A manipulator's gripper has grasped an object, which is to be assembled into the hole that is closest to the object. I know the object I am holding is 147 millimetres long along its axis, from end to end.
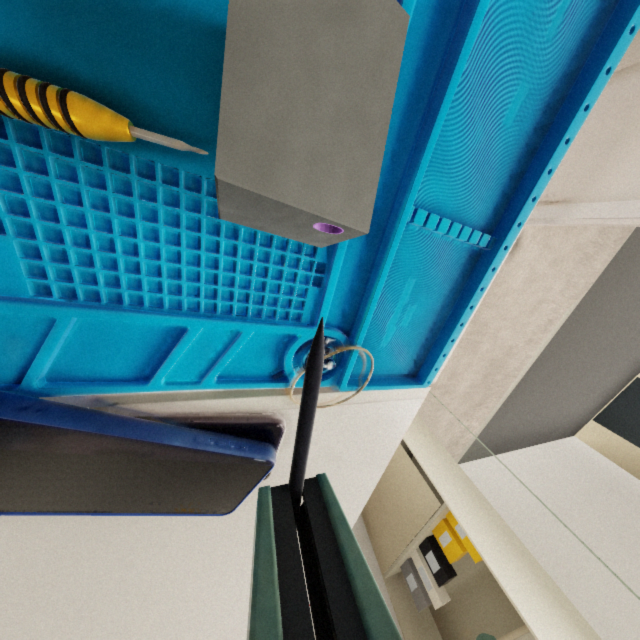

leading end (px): [322, 317]
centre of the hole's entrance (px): [328, 228]
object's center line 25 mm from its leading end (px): [312, 382]
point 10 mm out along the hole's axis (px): [323, 261]
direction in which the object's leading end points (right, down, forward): [0.15, -0.97, -0.21]
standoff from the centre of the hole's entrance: 28 mm
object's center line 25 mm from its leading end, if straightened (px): [311, 384]
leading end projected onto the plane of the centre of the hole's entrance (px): [336, 232]
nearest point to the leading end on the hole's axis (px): [314, 316]
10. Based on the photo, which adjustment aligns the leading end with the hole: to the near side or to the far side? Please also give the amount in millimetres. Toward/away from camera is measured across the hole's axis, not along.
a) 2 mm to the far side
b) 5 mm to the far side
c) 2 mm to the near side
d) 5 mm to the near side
c
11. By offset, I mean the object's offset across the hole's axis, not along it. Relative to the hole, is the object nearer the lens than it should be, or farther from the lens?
Farther
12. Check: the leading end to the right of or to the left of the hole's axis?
right
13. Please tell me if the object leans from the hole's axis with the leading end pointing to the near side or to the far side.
near side
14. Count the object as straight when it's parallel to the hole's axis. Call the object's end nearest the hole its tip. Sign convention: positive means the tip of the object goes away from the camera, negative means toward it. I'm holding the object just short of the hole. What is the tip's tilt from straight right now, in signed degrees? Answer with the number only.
-4
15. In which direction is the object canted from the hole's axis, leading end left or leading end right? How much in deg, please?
1° left
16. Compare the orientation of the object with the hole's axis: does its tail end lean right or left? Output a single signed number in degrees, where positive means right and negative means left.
1
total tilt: 4°
